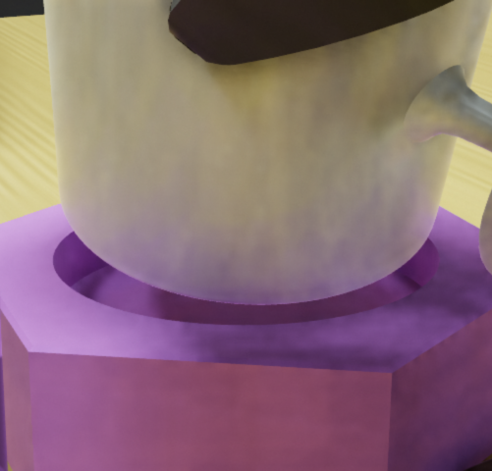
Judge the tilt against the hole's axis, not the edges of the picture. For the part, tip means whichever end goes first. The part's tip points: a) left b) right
a
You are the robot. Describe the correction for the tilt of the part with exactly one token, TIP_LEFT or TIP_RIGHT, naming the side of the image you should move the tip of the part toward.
TIP_RIGHT
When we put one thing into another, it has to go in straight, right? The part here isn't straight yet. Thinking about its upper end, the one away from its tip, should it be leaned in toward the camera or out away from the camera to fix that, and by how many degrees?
Out away from the camera, 18 degrees.
